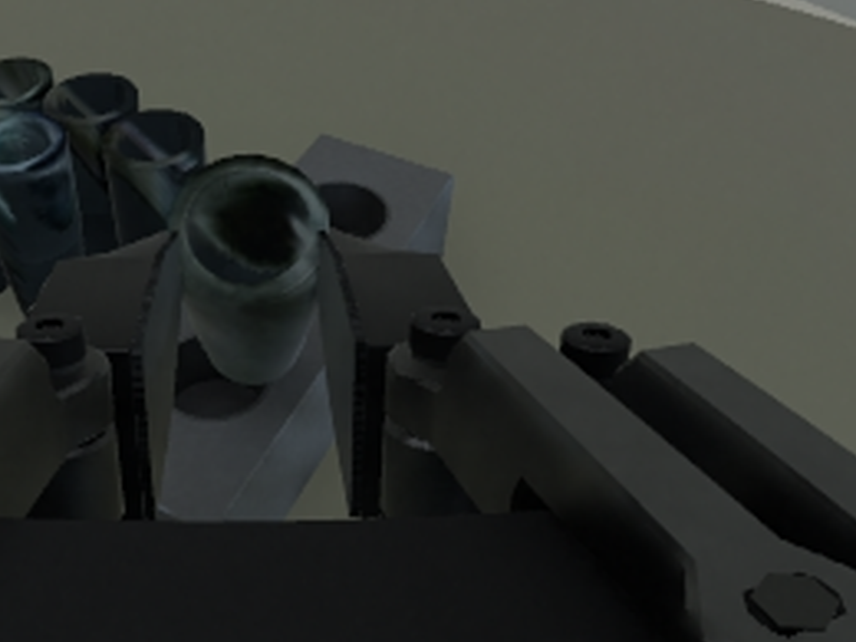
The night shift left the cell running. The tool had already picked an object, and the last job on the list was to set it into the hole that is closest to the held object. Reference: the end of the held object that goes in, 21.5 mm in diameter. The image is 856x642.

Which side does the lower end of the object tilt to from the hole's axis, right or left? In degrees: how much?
1° right
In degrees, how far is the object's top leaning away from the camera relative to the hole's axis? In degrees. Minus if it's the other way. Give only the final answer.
-24
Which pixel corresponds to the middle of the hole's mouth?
[212, 374]
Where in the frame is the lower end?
[253, 339]
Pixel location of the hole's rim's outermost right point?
[268, 371]
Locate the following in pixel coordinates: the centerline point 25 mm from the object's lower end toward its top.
[251, 292]
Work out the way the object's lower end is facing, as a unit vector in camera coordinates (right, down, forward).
[-0.04, 0.39, 0.92]
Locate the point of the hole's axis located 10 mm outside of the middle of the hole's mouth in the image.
[209, 340]
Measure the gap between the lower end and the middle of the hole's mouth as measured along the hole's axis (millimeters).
7.2
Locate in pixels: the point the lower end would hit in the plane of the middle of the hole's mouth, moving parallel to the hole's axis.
[254, 363]
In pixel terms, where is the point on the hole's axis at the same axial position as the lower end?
[210, 350]
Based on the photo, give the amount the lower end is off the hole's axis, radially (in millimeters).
8.7
